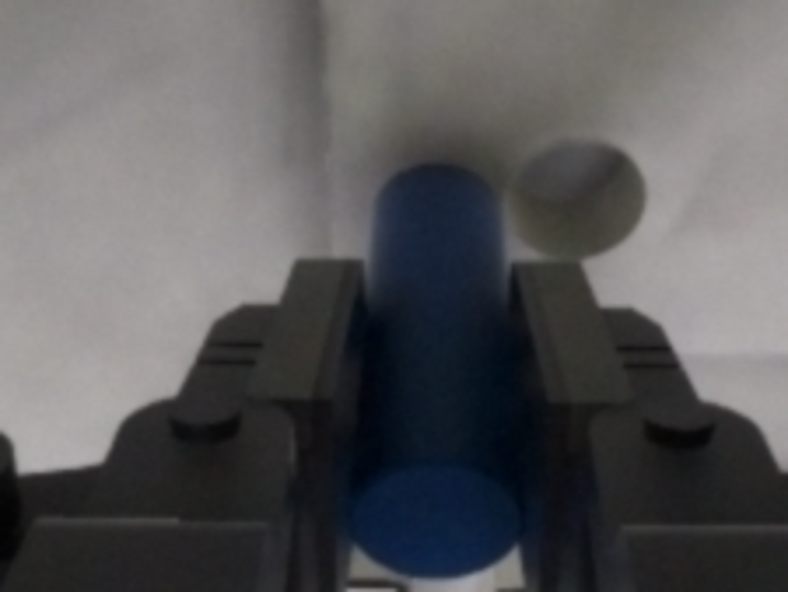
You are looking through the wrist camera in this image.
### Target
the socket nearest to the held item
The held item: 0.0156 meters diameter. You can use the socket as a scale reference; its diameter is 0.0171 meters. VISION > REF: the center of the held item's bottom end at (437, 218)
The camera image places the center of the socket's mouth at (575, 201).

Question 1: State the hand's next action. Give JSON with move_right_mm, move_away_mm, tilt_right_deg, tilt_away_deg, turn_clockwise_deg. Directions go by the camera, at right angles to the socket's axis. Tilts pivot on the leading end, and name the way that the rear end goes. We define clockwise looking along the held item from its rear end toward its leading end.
{"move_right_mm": 16.7, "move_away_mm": 2.3, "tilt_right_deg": 0, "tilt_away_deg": 1, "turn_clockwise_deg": 0}
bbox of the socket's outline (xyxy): [505, 140, 645, 258]
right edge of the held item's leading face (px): (502, 211)
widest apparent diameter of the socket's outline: 141 px
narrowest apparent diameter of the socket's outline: 117 px
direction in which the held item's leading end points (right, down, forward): [0.03, -0.58, 0.82]
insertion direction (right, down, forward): [0.02, -0.59, 0.81]
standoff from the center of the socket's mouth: 4 mm
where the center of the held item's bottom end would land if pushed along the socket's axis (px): (436, 199)
